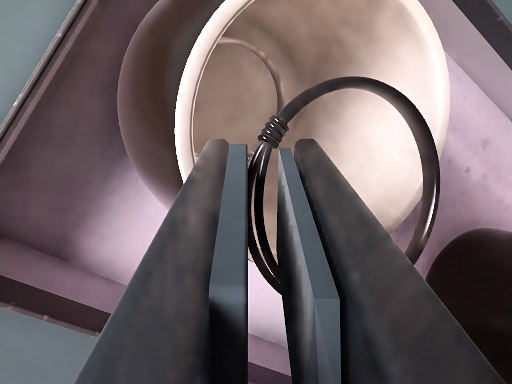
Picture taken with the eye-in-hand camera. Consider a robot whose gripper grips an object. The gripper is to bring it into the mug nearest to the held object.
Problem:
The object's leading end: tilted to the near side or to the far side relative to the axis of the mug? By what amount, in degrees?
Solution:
near side, 2°
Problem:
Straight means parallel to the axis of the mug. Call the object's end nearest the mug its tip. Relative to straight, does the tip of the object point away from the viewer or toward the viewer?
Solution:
toward
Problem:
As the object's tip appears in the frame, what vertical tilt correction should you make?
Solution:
Tip tilted up
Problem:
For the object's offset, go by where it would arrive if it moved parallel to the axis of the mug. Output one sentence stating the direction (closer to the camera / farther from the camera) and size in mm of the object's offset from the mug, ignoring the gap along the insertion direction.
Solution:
The object is 1.8 mm closer to the camera.
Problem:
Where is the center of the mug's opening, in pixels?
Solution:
[331, 128]
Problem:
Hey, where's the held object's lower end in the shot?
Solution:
[343, 198]
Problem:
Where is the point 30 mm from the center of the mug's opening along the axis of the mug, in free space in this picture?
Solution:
[428, 153]
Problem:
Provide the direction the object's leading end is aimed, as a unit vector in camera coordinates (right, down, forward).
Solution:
[-0.46, -0.12, 0.88]
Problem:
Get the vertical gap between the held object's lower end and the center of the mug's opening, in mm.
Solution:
15.7 mm
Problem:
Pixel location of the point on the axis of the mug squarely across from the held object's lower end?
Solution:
[374, 139]
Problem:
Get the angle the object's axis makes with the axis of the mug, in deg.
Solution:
10°
